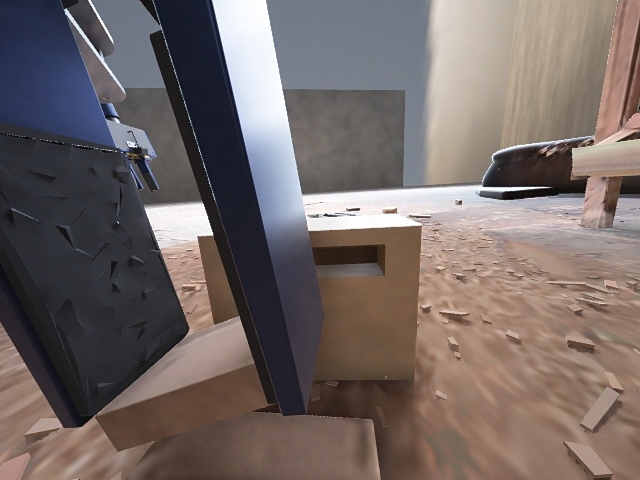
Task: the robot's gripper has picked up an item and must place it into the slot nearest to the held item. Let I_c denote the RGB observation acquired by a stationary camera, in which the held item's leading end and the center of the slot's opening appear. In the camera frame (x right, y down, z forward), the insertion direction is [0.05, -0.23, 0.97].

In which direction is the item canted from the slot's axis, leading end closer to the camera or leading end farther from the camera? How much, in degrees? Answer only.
farther, 3°

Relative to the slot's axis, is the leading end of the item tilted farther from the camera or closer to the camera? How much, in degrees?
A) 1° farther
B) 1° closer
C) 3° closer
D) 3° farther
D

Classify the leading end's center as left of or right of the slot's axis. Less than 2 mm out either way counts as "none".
left

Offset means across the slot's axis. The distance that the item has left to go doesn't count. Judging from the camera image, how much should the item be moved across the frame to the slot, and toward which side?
20 mm toward the right

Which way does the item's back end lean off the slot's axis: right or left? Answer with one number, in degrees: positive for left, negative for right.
2

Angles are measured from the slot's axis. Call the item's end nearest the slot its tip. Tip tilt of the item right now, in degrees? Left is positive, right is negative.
-2°

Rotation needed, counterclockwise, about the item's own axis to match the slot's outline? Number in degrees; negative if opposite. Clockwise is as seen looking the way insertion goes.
-20

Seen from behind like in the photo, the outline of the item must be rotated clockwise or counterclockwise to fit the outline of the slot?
clockwise

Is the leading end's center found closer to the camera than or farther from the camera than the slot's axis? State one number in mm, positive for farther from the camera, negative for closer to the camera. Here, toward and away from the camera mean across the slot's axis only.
18

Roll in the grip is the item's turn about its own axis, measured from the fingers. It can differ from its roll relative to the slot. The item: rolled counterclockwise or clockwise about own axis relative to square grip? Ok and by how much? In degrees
counterclockwise, 10°
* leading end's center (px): x=244, y=328
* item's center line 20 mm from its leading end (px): x=201, y=390
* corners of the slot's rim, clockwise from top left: x=281, y=248, x=385, y=244, x=385, y=275, x=284, y=279
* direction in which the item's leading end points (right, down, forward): [0.07, -0.18, 0.98]
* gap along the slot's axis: 26 mm
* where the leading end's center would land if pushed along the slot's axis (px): x=270, y=286
